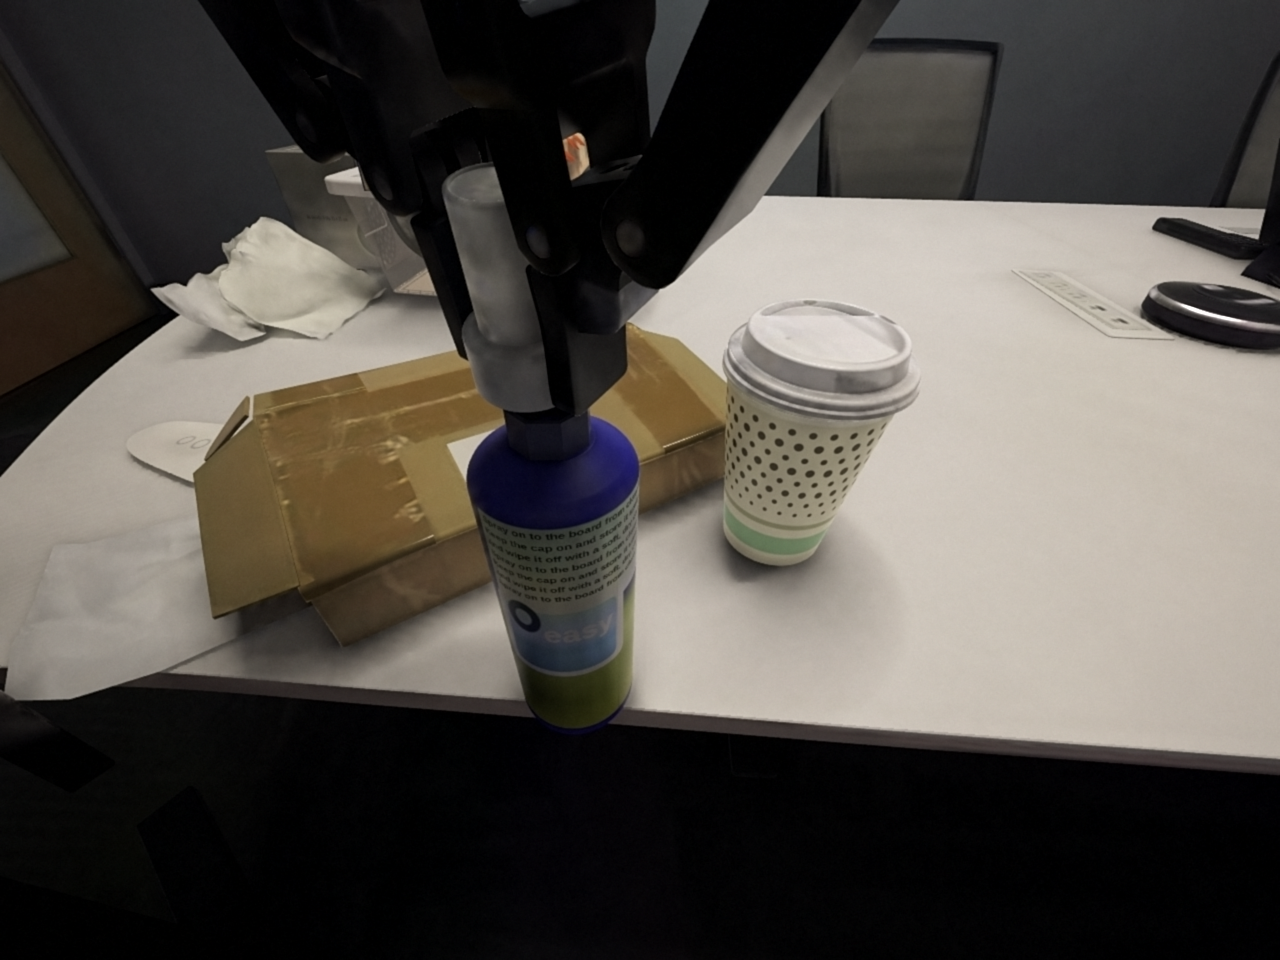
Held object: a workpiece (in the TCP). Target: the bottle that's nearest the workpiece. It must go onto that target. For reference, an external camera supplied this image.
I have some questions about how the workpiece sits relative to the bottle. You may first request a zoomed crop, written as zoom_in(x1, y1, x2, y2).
zoom_in(310, 90, 690, 470)
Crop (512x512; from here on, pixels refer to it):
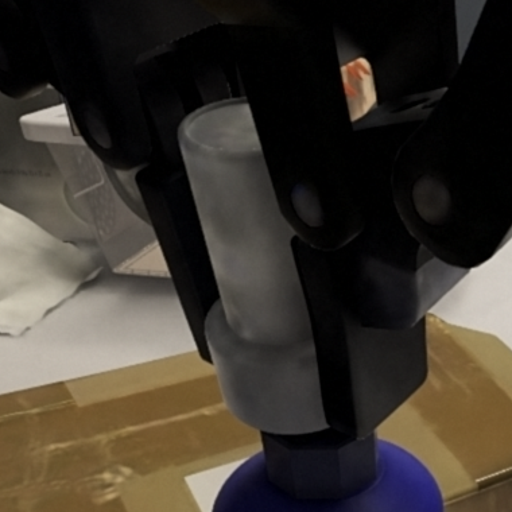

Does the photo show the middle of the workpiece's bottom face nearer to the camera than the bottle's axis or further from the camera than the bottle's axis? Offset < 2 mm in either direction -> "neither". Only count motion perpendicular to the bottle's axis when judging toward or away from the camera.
neither

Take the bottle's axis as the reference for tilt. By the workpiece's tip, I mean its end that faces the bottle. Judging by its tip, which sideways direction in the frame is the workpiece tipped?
Right

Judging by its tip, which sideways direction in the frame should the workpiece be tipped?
Left

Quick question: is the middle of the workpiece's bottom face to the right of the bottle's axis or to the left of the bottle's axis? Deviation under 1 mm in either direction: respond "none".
Left

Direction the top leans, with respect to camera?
Toward the camera.

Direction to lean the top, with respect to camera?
Away from the camera.
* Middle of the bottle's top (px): x=319, y=417
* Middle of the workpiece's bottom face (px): x=299, y=382
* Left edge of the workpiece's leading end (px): x=222, y=392
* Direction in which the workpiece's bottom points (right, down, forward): [-0.01, 0.61, 0.79]
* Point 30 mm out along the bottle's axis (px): x=301, y=264
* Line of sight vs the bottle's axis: 59°
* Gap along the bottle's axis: 8 mm
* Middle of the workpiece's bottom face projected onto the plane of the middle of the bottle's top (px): x=304, y=416
